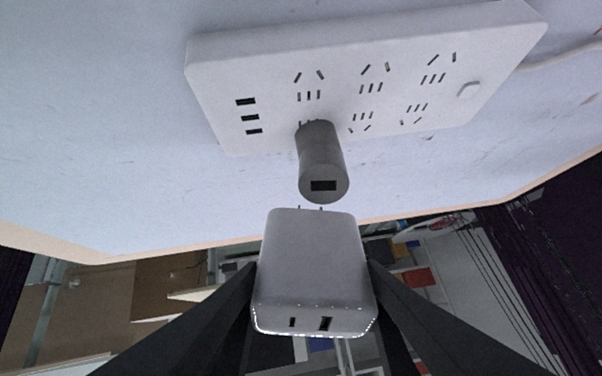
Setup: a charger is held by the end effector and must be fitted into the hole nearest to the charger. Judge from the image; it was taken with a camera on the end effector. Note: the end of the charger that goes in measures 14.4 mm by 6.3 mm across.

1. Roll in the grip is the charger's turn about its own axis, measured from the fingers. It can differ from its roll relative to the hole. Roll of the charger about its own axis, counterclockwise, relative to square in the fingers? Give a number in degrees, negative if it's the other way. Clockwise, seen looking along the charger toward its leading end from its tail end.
-8

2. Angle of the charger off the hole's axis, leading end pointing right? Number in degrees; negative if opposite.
-1

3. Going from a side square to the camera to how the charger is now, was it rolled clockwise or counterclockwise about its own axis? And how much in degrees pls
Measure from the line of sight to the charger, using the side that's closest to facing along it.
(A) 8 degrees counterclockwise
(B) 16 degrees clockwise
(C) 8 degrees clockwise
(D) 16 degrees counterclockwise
C

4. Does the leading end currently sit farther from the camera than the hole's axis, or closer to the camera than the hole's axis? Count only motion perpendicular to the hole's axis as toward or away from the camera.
farther

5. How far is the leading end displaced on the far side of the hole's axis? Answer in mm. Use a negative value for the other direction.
5

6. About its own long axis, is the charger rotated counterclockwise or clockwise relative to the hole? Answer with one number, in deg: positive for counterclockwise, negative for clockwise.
-9

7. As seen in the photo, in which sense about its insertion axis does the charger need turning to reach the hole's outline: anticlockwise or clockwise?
anticlockwise
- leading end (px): [309, 207]
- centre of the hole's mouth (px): [323, 185]
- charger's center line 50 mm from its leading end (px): [311, 284]
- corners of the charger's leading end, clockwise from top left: [298, 203], [322, 205], [320, 211], [297, 209]
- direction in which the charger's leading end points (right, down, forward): [0.01, -0.61, 0.79]
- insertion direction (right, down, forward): [0.02, -0.61, 0.79]
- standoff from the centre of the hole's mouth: 15 mm
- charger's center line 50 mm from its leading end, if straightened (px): [310, 284]
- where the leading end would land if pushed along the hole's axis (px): [309, 192]
